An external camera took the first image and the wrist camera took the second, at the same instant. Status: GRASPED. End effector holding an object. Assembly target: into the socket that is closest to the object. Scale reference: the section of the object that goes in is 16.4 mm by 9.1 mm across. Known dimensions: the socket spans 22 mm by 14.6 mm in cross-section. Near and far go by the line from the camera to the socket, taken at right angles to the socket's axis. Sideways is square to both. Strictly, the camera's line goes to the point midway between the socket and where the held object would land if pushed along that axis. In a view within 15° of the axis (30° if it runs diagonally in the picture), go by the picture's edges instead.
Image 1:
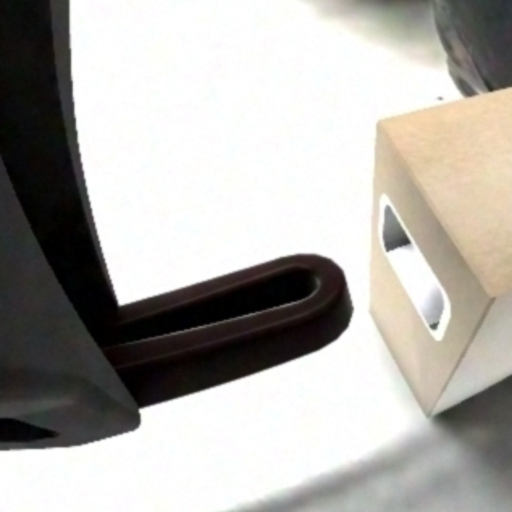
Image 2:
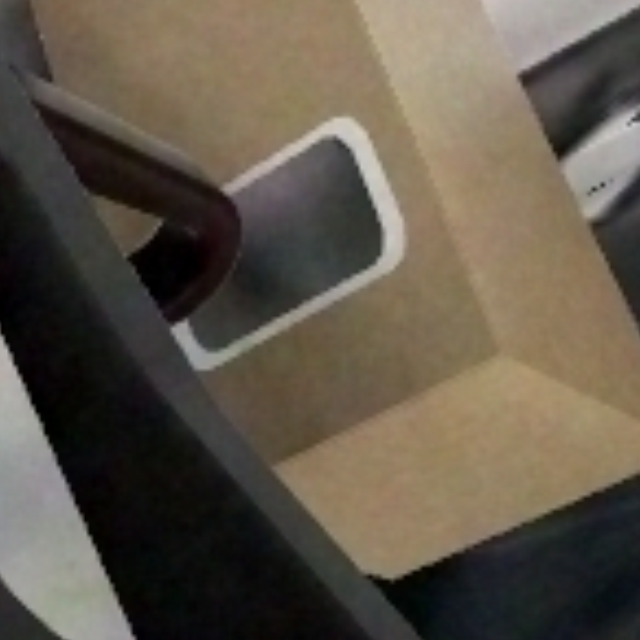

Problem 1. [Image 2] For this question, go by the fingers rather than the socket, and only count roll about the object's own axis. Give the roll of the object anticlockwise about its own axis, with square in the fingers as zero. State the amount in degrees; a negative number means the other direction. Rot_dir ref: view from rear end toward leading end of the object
24

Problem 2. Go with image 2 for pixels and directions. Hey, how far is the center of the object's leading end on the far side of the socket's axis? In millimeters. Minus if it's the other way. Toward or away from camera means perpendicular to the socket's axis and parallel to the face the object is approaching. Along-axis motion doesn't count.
-3.5

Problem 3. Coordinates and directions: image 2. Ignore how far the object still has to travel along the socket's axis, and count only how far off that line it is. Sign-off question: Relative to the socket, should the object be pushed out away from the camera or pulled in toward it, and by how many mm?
Out away from the camera, 3.5 mm

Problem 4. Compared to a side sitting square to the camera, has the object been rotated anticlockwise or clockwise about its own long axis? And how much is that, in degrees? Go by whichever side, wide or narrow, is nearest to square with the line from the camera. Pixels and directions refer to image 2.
Clockwise, 17°

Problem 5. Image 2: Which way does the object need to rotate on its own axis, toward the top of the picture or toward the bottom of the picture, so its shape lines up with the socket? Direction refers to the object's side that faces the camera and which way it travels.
Down

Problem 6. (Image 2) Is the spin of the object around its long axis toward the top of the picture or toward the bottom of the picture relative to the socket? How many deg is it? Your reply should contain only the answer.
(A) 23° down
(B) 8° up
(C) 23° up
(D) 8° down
C

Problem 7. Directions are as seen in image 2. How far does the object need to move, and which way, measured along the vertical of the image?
4.8 mm toward the top

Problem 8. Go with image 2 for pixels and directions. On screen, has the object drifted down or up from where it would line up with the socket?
Down
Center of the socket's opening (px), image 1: (409, 268)
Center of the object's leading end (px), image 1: (347, 283)
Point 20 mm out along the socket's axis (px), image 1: (302, 307)
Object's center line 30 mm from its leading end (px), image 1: (169, 344)
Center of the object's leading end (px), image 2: (199, 269)
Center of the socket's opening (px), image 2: (270, 245)
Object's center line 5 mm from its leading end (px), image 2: (165, 253)
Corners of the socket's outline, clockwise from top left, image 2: (161, 237), (342, 125), (394, 254), (200, 361)
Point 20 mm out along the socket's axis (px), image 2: (144, 184)
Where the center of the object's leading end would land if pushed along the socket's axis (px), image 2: (275, 303)
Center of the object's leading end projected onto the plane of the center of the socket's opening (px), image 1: (417, 257)
